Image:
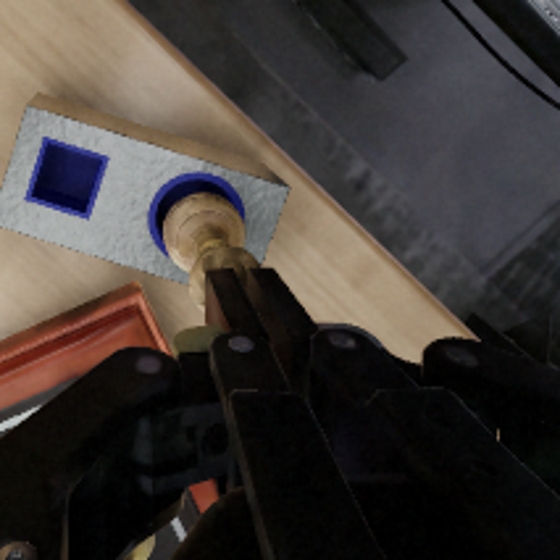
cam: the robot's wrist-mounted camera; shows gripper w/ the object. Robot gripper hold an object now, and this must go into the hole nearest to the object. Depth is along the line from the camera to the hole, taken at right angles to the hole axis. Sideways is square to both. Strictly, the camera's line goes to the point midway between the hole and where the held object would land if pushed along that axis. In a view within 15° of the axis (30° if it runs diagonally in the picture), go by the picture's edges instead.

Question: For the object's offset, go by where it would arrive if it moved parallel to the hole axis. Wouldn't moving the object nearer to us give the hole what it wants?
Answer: Yes
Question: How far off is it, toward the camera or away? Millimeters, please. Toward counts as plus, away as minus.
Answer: -4 mm
